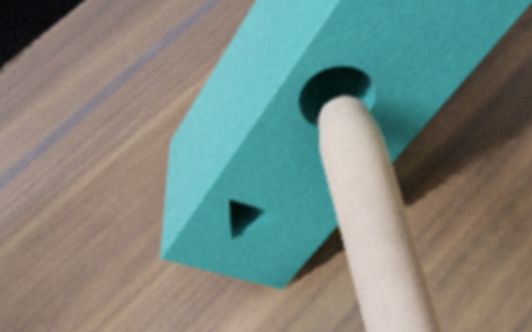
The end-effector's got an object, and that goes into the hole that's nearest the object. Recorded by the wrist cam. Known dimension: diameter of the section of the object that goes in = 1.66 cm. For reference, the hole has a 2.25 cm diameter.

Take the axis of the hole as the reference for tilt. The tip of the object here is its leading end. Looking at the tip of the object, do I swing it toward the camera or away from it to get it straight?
Toward
